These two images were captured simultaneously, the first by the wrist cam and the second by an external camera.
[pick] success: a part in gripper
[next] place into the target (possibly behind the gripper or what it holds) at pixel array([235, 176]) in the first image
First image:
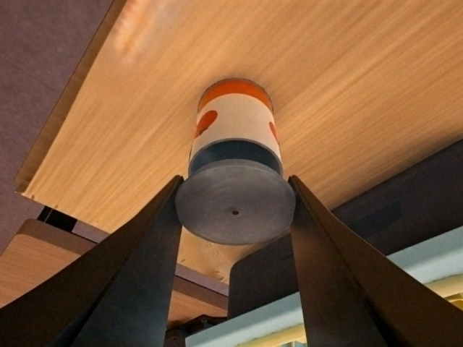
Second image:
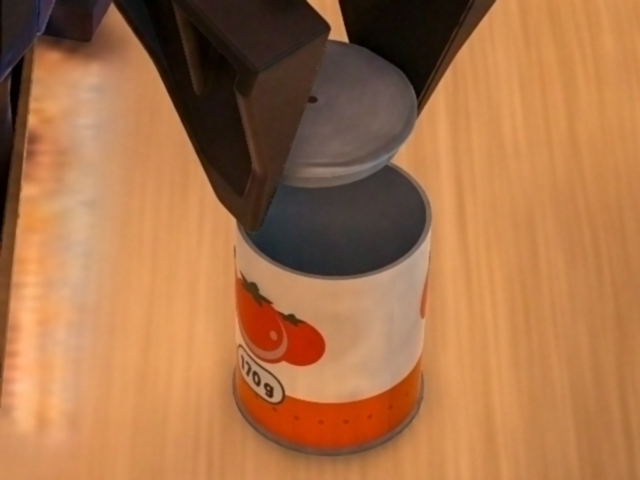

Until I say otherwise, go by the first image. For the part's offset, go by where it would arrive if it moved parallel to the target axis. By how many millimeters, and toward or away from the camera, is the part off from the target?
7.5 mm toward the camera.
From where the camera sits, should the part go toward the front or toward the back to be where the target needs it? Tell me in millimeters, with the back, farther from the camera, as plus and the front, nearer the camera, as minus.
+7.5 mm
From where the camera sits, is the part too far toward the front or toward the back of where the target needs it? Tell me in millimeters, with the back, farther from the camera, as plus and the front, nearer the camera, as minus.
-7.5 mm
